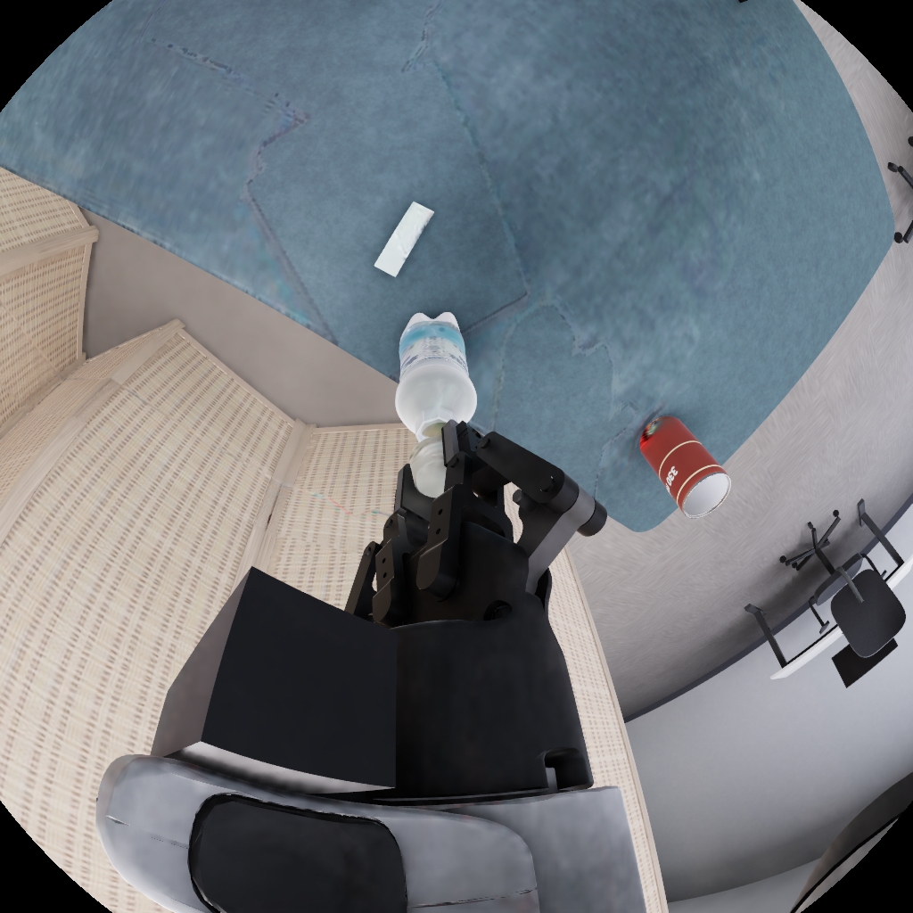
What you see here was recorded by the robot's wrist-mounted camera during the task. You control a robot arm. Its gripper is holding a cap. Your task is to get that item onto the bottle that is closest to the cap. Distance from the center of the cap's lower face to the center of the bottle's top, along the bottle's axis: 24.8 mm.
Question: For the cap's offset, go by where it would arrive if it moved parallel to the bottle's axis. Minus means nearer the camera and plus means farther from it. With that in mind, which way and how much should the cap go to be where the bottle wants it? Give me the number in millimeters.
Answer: +2.2 mm
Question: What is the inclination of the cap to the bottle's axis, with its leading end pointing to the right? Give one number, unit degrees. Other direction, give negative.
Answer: -6
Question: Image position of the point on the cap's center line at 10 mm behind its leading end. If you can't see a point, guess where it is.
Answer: (441, 470)
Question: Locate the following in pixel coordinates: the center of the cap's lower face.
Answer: (437, 457)
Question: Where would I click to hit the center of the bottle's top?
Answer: (437, 435)
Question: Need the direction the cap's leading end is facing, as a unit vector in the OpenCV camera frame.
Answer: [-0.20, -0.67, 0.71]
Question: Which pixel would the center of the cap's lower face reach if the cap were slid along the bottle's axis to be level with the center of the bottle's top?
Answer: (435, 432)
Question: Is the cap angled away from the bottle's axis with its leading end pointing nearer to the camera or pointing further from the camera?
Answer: Nearer
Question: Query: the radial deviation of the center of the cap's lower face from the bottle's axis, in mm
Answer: 2.4
